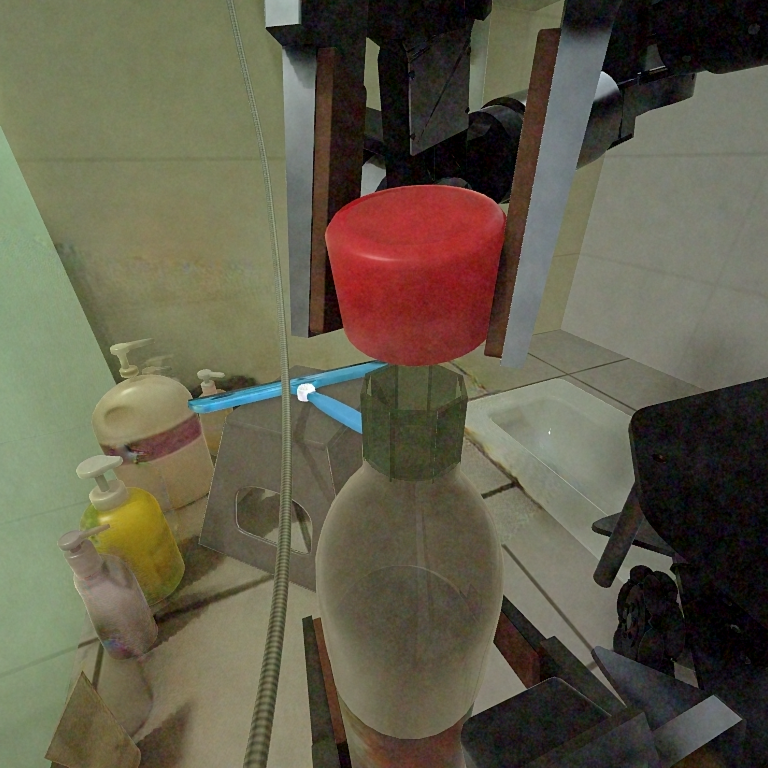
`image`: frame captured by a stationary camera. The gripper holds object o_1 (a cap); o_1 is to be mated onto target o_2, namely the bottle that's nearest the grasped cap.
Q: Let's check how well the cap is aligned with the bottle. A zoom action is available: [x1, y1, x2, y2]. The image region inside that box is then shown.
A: [220, 140, 550, 470]
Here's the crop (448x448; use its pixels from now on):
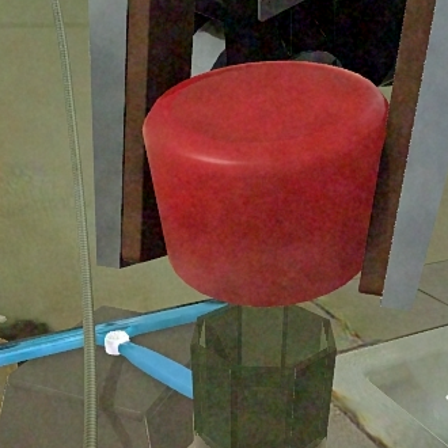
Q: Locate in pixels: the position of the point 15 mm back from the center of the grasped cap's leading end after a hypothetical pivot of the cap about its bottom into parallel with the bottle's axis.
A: (272, 146)
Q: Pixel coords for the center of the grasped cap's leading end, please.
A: (267, 246)
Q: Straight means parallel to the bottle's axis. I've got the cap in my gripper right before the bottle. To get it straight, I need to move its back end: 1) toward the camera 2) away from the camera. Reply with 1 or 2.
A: 2
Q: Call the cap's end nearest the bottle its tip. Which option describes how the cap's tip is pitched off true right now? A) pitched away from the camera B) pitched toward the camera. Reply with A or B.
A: A
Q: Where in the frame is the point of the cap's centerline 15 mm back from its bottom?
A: (265, 157)
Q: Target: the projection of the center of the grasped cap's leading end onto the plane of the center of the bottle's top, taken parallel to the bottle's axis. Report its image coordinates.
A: (264, 333)
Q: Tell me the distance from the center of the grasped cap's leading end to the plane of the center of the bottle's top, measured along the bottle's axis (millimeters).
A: 16
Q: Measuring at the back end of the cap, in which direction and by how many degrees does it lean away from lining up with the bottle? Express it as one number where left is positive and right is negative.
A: +3°
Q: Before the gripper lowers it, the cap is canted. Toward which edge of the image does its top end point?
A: Left
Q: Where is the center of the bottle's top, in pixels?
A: (262, 331)
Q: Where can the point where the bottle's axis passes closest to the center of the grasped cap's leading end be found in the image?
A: (266, 245)
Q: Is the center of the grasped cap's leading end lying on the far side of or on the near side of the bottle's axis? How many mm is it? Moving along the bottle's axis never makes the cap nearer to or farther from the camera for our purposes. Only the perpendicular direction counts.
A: 1 mm to the near side
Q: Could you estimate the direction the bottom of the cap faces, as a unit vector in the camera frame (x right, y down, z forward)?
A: [0.09, 0.69, 0.72]
